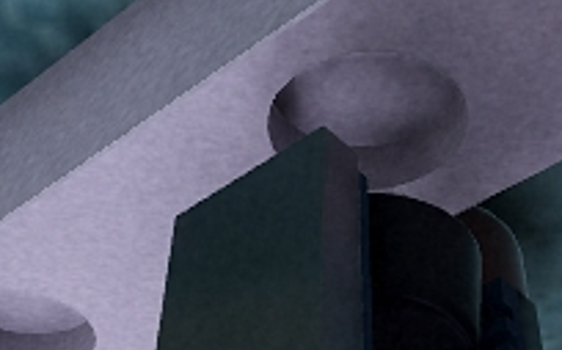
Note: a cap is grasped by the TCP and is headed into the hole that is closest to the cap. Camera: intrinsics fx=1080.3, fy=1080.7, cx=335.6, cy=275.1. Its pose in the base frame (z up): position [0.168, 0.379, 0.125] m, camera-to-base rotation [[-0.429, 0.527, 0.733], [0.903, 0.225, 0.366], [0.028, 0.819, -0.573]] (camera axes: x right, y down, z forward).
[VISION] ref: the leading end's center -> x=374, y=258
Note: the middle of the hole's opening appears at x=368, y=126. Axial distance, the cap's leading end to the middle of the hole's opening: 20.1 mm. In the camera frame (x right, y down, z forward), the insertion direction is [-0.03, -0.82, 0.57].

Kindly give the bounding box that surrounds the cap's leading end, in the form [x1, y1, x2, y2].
[269, 190, 480, 316]
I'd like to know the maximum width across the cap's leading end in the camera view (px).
211 px
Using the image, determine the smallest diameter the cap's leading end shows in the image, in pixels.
125 px
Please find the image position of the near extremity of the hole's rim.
x=363, y=51
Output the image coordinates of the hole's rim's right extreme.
x=468, y=119
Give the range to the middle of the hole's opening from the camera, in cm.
14.4 cm
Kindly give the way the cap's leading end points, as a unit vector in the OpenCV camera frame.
[0.06, -0.82, 0.58]
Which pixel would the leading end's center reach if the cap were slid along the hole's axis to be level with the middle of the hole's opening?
x=367, y=136
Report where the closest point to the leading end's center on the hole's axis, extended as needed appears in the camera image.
x=375, y=248
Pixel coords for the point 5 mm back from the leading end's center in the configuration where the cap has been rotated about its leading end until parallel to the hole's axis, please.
x=376, y=292
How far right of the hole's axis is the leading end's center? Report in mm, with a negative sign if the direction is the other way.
-0.2
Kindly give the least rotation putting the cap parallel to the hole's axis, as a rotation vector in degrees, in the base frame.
[-5, -2, 0]
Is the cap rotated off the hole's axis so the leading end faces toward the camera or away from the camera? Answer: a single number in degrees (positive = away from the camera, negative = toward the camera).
0.6
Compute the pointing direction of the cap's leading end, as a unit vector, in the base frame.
[-0.03, 0.08, -1.00]
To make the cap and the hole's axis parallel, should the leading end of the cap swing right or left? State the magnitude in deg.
left, 4.9°
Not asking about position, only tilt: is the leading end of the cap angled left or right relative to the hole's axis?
right
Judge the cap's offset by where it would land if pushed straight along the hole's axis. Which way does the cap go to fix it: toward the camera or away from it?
Toward the camera, 2.0 mm.
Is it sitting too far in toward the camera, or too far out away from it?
Too far out away from it
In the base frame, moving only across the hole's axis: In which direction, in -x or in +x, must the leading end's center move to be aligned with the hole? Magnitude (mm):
-x, 1.9 mm
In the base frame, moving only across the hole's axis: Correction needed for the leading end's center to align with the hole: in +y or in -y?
-y
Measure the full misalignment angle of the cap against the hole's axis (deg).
5.0°
